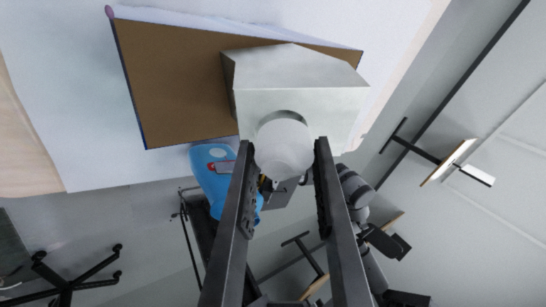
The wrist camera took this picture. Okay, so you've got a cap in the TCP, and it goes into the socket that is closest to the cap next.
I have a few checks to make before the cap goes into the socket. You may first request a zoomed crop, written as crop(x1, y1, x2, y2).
crop(180, 50, 340, 210)
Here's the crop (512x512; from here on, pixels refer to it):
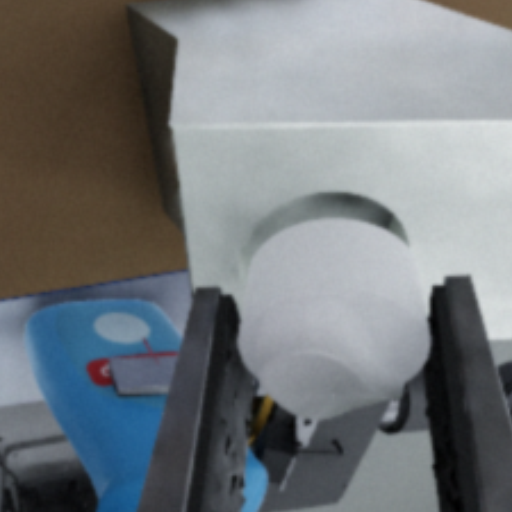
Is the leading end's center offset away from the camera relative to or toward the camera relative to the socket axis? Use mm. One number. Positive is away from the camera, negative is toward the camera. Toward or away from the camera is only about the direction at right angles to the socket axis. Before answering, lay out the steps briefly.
Leading end at (333, 283), socket at (324, 265)
Gap along the axis ≈ 11.3 mm
Pushed straight in, it lands at (325, 245)
Its miss has a component of 19.3 px toward the camera
Scale that way ≈ 3.81 px/mm
Offset = 19.3 / 3.81 = 5.1 mm
Answer: -5.1
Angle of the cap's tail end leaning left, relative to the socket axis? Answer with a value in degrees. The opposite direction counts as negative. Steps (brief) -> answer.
Leading end at (333, 283)
20 mm back along its center line: (333, 373)
If it were straight, that would be at (350, 366)
The difference has a component of 18.2 px left
At about 6.16 px/mm, that's 18.2 / 6.16 = 3.0 mm
Its tail end leans asin(3.0 / 20) = 9° that way, so its leading end points right
Answer: 9
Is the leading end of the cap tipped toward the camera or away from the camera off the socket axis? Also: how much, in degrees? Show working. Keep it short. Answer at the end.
If it were straight, the cap would be seen about 43° from end-on
It's seen about 47° from end-on
Its tail end leans 47 - 43 = 4° away from the camera, so its leading end points toward the camera
Answer: Toward, 4 degrees
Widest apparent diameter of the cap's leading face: 171 px
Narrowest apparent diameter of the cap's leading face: 117 px
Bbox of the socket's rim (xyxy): [238, 191, 408, 324]
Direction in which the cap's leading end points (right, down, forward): [0.04, -0.79, 0.62]
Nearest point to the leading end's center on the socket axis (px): (332, 303)
